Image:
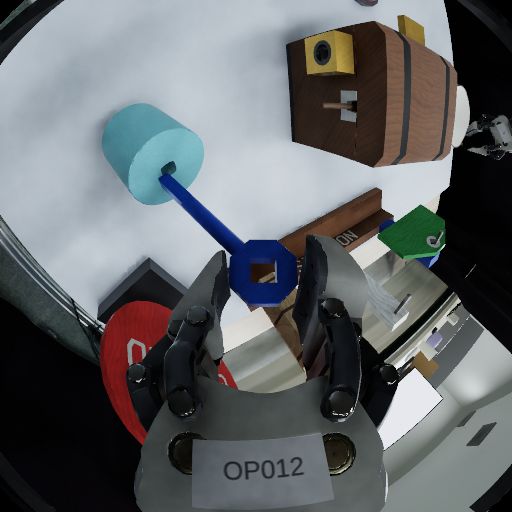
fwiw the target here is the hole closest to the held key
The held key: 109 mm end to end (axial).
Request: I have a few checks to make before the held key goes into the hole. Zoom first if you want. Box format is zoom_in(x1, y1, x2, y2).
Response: zoom_in(100, 120, 200, 220)
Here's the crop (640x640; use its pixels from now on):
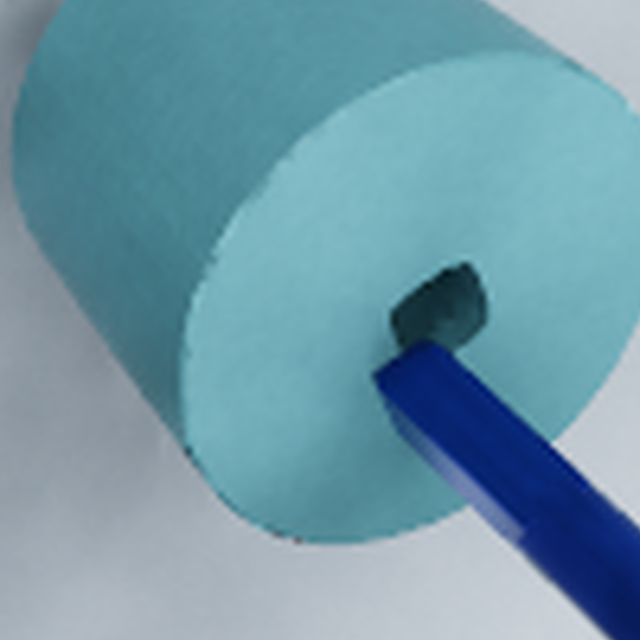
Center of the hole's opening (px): (441, 316)
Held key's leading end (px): (402, 374)
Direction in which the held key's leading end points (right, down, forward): [-0.71, -0.65, 0.26]
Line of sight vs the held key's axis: 46°
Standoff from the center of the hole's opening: 0.0025 m
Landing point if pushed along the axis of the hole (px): (391, 362)
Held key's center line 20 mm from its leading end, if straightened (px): (501, 476)
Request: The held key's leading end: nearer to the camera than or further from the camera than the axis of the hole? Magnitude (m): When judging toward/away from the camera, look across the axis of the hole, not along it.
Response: 0.0004 m nearer
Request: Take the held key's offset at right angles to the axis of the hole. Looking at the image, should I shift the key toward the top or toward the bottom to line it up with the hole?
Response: Shift it toward the top of the image.
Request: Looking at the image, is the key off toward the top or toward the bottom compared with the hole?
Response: It's off toward the bottom of the image.
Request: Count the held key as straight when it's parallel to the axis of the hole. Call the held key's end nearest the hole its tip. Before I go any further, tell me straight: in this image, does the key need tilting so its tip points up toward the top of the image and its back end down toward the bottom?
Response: Yes
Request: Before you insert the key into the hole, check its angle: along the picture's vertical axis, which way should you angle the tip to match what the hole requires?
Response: Up
